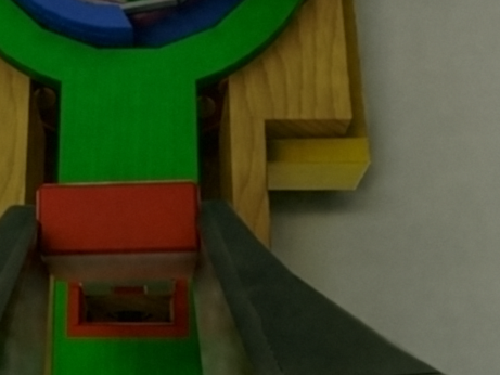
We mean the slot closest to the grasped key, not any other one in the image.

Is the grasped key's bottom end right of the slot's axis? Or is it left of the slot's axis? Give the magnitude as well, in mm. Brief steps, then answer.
Leading end at (129, 284), slot at (127, 305)
Gap along the axis ≈ 7.0 mm
Pushed straight in, it lands at (130, 293)
Its miss has a component of 3.0 px right
Scale that way ≈ 5.32 px/mm
Offset = 3.0 / 5.32 = 0.6 mm
=> Right, 0.6 mm
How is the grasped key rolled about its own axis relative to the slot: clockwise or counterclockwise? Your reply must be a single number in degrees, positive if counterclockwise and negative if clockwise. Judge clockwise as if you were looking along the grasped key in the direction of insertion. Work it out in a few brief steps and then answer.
Across its leading end, its midline runs from (90, 285) to (169, 283)
Matched to the slot, that would run from (90, 284) to (169, 284)
So it's rolled about 1° counterclockwise
=> 1
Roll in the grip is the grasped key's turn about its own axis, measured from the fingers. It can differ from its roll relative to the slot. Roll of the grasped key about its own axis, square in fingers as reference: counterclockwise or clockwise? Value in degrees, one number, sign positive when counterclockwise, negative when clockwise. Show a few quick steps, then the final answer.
Across its leading end, its midline runs from (90, 285) to (169, 283)
Square in the fingers, that would run from (90, 285) to (169, 283)
So it's rolled about 0°
=> 0
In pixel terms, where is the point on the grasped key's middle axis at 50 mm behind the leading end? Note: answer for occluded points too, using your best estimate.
(118, 220)
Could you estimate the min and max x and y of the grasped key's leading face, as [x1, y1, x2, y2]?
[90, 274, 169, 294]
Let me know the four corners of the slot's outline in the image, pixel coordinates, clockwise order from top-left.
(81, 288), (174, 288), (174, 323), (80, 323)
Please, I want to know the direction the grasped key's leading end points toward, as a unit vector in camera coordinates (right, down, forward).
[0.06, 0.33, 0.94]
